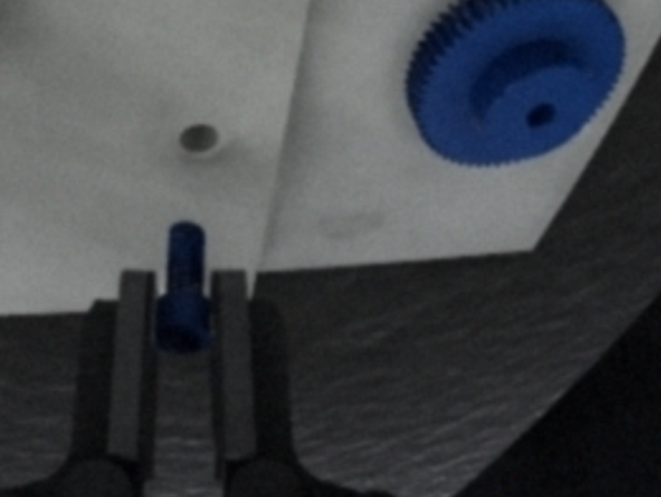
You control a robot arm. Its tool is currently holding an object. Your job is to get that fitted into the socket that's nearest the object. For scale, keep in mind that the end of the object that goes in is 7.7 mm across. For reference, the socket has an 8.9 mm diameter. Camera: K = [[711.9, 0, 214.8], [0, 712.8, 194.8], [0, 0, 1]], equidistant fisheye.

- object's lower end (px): (186, 231)
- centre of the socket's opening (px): (199, 139)
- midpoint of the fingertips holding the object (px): (183, 322)
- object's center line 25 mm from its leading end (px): (183, 333)
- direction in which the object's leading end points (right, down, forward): [0.01, -0.75, 0.66]
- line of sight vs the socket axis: 46°
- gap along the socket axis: 0.025 m
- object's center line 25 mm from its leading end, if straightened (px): (199, 334)
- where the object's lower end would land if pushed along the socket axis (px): (177, 147)
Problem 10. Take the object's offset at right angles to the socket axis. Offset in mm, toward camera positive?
-2 mm
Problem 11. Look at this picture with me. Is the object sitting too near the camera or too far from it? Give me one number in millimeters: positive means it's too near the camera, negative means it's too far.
-2 mm
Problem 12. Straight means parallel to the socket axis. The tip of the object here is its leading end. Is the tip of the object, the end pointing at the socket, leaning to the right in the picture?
Yes
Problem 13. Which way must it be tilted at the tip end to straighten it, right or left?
left
